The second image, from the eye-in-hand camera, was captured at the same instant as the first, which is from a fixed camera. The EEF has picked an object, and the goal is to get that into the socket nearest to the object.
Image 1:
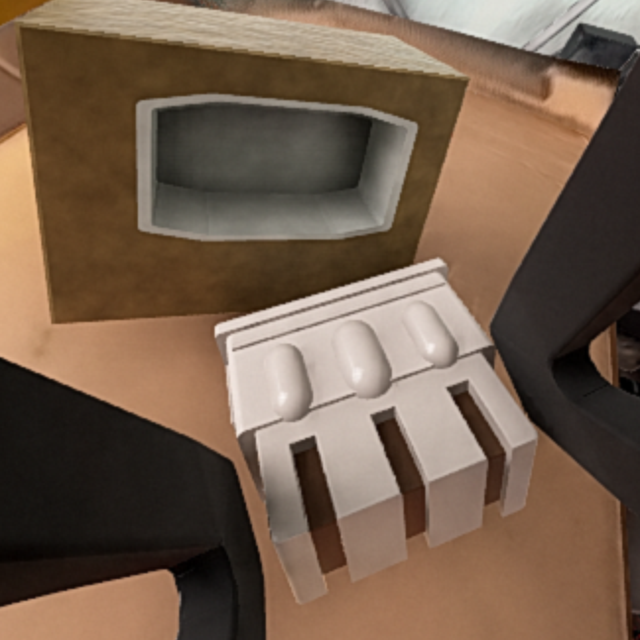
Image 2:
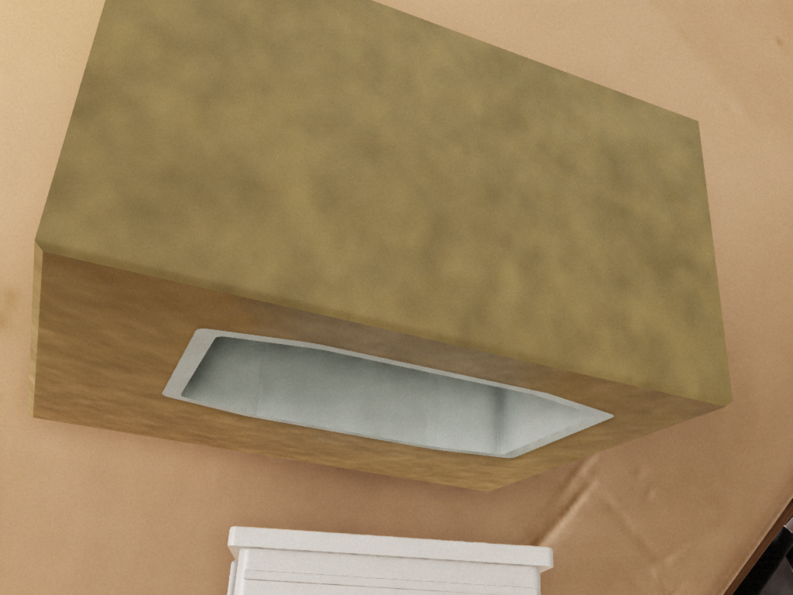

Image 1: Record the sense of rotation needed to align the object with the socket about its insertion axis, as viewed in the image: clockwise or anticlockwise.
clockwise

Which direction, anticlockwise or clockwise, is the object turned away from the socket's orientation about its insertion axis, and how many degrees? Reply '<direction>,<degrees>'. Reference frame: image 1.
anticlockwise,17

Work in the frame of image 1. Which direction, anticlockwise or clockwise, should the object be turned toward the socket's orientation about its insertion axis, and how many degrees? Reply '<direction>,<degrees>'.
clockwise,17

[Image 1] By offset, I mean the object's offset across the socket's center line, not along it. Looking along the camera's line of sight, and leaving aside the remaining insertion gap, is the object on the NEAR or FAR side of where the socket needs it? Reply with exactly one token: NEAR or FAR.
FAR

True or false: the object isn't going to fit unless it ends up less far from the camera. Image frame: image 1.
True

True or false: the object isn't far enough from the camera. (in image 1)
False
